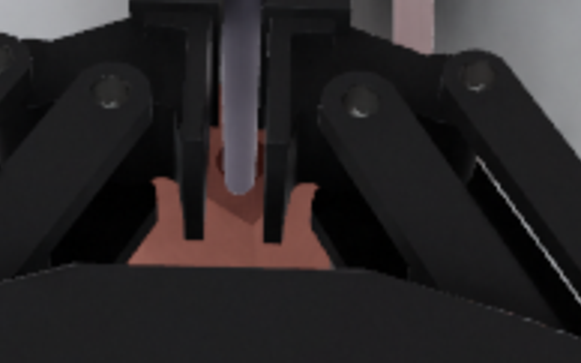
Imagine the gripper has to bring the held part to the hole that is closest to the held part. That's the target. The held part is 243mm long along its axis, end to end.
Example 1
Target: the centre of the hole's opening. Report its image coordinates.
x=243, y=159
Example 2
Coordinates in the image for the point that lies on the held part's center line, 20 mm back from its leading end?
x=241, y=81
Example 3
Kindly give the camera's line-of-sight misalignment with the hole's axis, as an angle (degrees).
36
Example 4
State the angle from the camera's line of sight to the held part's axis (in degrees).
35
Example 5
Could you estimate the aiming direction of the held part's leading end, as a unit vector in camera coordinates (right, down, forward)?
[-0.05, 0.63, 0.78]
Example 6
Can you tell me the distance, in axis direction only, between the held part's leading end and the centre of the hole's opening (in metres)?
0.0021
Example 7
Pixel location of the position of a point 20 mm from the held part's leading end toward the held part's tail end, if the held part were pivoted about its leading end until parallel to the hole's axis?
x=229, y=81
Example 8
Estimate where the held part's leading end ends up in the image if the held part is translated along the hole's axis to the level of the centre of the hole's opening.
x=240, y=196
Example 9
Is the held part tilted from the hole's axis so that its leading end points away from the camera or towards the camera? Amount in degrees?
0°
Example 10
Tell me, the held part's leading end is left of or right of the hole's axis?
Left
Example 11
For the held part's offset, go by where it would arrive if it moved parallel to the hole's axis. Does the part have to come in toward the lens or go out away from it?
out
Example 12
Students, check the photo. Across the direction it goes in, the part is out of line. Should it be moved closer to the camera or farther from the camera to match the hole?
Farther
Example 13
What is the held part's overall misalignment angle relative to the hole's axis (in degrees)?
4
